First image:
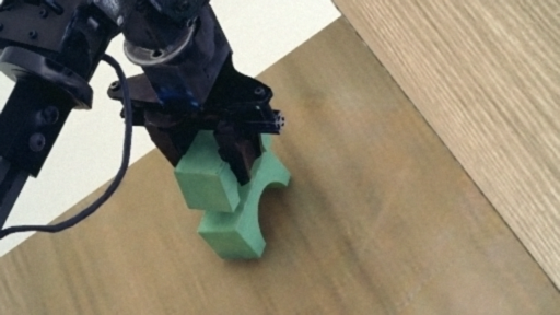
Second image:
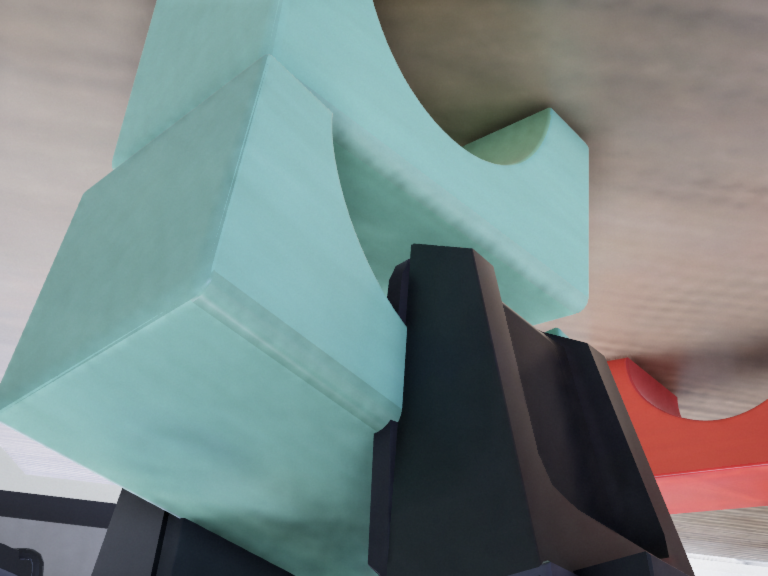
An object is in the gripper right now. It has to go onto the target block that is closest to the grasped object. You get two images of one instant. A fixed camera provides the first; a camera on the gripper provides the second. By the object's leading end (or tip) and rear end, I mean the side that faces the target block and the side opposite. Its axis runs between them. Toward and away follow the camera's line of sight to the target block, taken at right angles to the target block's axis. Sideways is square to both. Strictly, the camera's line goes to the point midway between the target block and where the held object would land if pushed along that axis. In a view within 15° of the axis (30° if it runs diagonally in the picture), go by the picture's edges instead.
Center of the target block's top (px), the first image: x=231, y=188
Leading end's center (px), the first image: x=231, y=174
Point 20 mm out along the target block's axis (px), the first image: x=214, y=168
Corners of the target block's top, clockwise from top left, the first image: x=227, y=148, x=267, y=145, x=235, y=230, x=194, y=231
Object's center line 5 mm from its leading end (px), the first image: x=228, y=168
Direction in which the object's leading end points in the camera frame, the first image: [0.27, 0.73, 0.63]
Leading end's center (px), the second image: x=364, y=287
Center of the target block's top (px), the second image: x=369, y=250
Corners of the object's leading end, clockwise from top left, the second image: x=82, y=191, x=268, y=46, x=605, y=369, x=425, y=440
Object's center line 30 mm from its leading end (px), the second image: x=337, y=513
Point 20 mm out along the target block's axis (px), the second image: x=353, y=394
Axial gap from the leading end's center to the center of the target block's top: 8 mm
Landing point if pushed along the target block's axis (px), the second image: x=370, y=230
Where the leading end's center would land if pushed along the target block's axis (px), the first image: x=238, y=182
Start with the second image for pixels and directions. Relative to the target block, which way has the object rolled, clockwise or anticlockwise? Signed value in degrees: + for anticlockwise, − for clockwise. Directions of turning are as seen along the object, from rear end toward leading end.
-0.3
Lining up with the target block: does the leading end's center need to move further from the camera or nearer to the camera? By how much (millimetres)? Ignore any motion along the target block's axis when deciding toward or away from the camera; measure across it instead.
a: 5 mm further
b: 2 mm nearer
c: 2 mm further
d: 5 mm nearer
a
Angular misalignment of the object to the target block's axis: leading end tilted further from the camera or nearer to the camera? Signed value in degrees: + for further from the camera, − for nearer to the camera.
+14.5
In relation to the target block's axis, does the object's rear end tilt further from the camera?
No
